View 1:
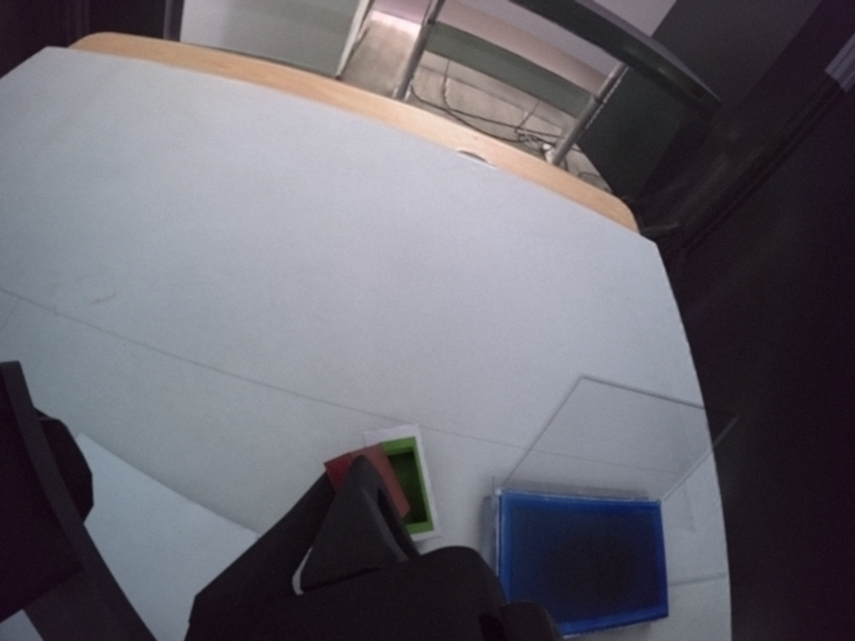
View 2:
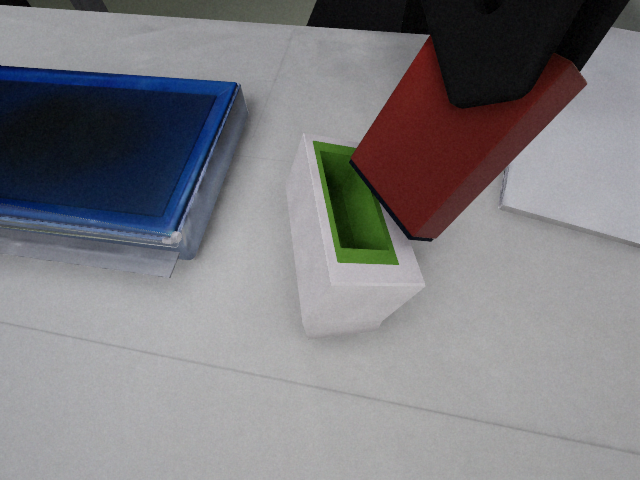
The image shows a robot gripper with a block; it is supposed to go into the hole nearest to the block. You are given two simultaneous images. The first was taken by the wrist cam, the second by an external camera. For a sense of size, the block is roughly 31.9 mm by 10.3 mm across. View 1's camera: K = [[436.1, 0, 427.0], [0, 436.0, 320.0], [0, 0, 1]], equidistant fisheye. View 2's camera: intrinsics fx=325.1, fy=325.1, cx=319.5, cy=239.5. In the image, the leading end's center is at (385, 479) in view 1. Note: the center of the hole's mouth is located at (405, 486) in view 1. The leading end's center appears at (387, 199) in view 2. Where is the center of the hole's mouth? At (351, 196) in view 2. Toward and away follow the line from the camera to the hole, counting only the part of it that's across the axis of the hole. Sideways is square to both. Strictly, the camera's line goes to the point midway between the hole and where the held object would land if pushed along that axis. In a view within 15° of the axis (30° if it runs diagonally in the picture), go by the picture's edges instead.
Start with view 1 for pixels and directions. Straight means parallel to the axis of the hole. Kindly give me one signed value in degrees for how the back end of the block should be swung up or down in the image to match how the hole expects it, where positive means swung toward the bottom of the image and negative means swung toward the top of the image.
-14.3°
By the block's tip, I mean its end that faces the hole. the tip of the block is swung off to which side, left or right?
right
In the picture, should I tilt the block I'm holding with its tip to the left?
Yes
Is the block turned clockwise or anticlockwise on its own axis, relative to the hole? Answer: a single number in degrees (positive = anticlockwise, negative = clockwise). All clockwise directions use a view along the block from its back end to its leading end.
12.2
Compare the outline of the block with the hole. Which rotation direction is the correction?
Clockwise
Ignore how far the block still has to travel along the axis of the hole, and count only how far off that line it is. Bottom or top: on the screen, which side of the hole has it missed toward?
top
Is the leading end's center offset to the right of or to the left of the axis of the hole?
left
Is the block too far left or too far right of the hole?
left
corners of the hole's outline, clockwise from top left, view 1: (383, 450), (413, 445), (428, 521), (397, 527)
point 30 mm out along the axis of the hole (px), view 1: (403, 481)
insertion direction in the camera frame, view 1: [-0.02, 0.43, 0.90]
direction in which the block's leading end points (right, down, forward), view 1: [0.17, 0.19, 0.97]
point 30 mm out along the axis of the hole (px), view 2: (406, 102)
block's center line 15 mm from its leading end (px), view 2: (423, 153)
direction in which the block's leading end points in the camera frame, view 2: [-0.49, 0.69, 0.54]
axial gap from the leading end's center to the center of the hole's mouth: 4.7 mm
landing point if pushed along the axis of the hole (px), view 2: (379, 210)
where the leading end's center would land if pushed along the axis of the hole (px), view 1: (386, 480)
